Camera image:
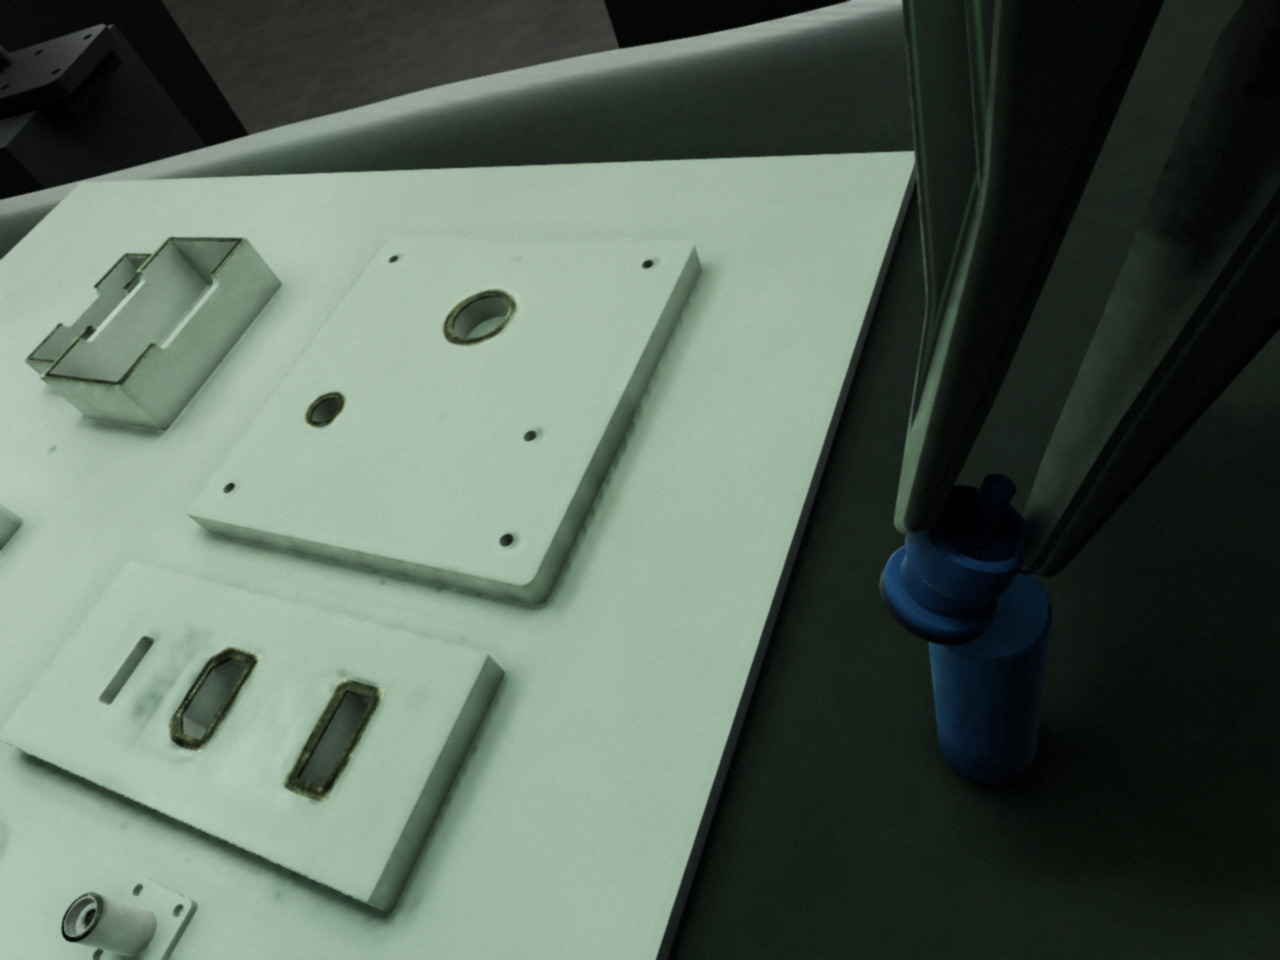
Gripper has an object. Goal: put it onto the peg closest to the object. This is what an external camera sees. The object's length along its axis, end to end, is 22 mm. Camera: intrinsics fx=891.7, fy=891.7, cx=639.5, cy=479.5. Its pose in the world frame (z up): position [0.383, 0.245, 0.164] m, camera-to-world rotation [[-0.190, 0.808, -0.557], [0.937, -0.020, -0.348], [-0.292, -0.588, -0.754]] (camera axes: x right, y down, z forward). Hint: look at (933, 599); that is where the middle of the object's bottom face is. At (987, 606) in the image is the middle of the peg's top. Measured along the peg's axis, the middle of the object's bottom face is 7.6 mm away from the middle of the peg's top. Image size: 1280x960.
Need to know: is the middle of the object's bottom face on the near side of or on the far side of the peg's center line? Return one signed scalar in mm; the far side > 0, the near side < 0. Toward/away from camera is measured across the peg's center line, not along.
-3.1
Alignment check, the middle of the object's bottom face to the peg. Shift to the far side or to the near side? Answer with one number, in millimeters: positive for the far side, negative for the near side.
3.1
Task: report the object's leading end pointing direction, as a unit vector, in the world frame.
[0.16, -0.35, -0.92]
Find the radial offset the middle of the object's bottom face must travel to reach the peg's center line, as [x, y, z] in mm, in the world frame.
[-3.3, 6.5, 0.0]
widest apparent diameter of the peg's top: 128 px
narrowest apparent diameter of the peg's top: 104 px
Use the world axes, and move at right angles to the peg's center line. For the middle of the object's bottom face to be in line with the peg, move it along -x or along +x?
-x
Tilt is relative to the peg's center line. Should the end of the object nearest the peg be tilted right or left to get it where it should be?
right
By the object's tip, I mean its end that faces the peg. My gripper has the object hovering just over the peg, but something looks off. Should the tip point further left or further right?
Further right.
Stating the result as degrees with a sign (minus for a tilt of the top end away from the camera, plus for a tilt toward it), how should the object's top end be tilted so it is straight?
+9°
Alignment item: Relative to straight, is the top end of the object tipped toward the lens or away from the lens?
The top end is tipped 9° away from the lens.
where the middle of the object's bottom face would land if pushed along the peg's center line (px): (936, 626)
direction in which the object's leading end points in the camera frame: [-0.09, 0.68, 0.73]
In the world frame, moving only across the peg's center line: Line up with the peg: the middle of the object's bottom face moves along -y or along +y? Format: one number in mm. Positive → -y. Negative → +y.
-6.5
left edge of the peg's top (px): (924, 606)
